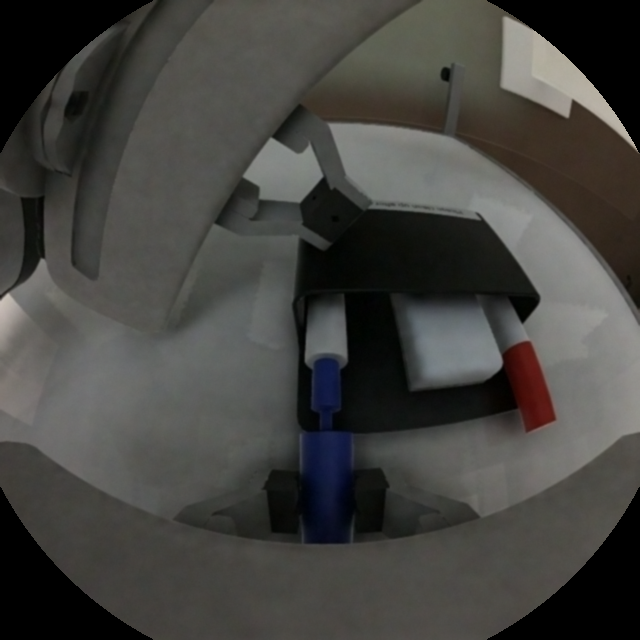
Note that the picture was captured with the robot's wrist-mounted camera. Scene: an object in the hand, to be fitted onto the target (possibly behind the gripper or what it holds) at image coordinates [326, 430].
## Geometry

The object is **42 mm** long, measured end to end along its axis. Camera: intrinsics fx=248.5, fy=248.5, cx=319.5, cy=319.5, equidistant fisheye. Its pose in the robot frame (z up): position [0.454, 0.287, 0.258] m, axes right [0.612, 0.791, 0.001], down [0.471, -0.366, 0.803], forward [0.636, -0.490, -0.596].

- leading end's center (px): [326, 434]
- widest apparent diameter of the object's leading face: 53 px
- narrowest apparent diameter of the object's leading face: 6 px
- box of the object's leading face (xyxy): [300, 431, 352, 437]
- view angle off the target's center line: 79°
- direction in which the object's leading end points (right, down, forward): [0.00, -0.84, 0.54]
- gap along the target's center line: 2 mm
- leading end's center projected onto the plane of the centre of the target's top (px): [326, 430]
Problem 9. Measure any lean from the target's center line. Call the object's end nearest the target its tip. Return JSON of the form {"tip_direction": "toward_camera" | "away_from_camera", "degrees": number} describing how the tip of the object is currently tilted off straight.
{"tip_direction": "toward_camera", "degrees": 4}
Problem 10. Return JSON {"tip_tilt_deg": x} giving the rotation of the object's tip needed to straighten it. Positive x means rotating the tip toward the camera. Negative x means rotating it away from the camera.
{"tip_tilt_deg": -4}
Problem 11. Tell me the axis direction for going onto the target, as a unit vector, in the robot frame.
[0.00, 0.00, -1.00]
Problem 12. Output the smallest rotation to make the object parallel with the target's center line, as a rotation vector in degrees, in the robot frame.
[-2, -3, 0]
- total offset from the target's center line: 0 mm
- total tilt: 4°
